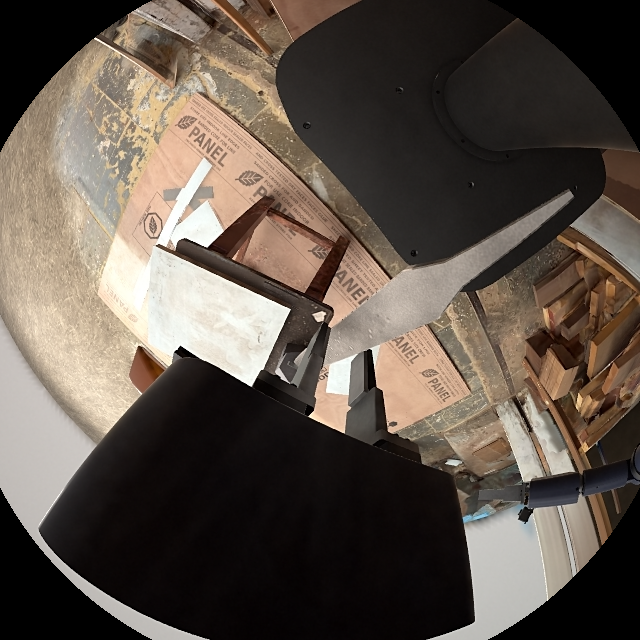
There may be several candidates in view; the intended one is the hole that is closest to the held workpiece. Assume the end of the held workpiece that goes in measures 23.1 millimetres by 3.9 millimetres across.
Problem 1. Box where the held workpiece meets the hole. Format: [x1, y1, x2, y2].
[260, 300, 360, 400]
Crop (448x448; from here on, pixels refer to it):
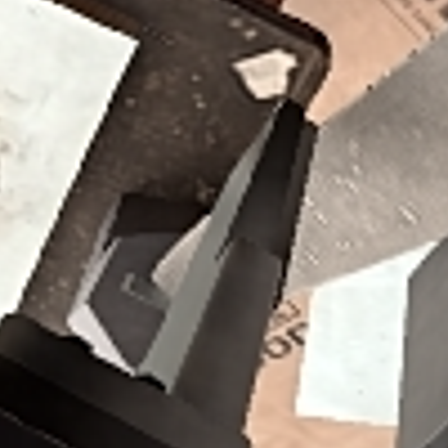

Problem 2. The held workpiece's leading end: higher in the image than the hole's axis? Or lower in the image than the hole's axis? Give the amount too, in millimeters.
1 mm lower

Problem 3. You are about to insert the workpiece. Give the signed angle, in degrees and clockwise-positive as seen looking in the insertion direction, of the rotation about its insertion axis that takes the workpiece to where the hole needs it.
-25.1°

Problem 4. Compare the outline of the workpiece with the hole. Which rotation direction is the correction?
Counterclockwise

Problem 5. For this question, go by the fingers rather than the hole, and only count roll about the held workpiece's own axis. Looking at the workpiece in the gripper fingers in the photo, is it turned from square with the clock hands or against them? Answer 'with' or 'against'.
with

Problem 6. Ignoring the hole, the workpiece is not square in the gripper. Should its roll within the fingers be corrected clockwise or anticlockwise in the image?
Anticlockwise

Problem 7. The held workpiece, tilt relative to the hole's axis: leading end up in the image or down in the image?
Up

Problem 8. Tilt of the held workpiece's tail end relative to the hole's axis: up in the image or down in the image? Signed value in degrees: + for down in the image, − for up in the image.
1.8

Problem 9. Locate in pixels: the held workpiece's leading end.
x=172, y=297

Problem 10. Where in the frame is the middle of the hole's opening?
x=163, y=300

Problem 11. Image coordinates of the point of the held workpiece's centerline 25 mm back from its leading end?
x=189, y=287

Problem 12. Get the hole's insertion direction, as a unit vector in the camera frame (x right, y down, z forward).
[-0.29, 0.33, 0.90]

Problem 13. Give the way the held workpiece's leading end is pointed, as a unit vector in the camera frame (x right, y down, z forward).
[-0.29, 0.30, 0.91]

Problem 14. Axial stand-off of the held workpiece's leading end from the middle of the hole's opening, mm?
Hard to tell when looking along the axis: probably 0 to 31 mm. A side view would help.

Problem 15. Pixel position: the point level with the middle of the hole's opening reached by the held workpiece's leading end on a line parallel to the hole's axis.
x=165, y=302
